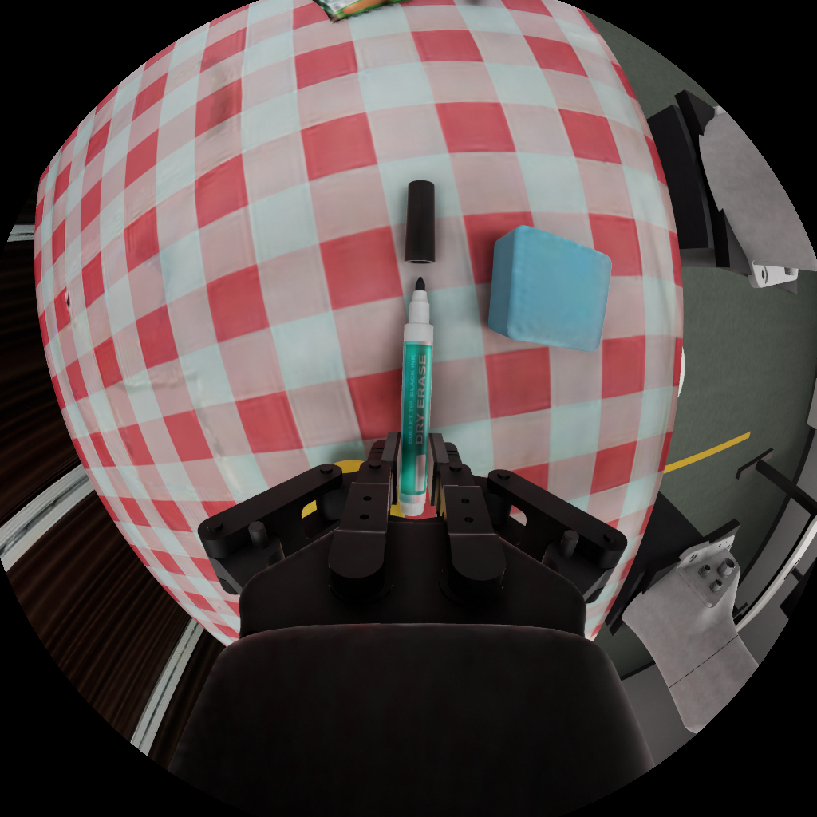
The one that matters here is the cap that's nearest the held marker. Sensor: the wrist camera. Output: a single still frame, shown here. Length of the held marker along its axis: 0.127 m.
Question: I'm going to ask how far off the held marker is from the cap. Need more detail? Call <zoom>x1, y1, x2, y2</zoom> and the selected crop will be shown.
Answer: <zoom>350, 230, 450, 330</zoom>
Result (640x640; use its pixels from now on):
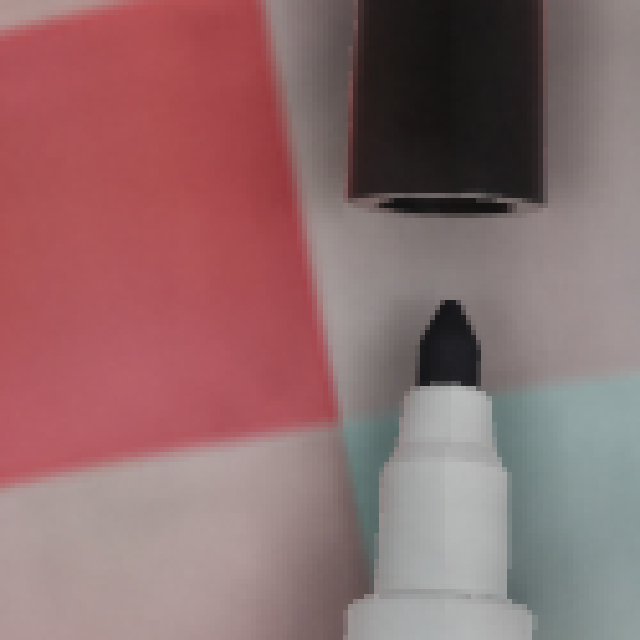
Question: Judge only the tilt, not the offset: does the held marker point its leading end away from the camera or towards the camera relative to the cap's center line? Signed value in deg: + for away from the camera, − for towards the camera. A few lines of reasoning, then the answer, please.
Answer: If it were straight, the held marker would be seen about 85° from end-on
It's seen about 71° from end-on
Its rear end leans 85 - 71 = 14° towards the camera, so its leading end points away from the camera
Final answer: +14
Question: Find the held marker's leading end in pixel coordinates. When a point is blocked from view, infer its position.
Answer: (450, 301)
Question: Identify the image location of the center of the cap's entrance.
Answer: (446, 205)
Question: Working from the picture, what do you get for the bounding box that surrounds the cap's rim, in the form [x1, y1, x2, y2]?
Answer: [378, 197, 514, 214]
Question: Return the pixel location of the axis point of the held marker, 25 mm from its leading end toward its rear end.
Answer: (441, 592)
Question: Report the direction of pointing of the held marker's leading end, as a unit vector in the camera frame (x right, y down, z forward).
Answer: [0.04, -0.99, -0.11]
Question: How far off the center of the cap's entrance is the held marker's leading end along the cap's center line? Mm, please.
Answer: 7.8 mm
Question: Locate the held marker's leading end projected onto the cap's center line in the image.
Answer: (444, 298)
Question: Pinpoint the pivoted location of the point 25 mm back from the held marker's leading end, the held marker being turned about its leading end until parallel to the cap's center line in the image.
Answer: (443, 595)
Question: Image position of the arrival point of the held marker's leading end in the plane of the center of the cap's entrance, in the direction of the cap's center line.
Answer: (453, 209)
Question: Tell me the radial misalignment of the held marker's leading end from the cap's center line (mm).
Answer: 2.6 mm
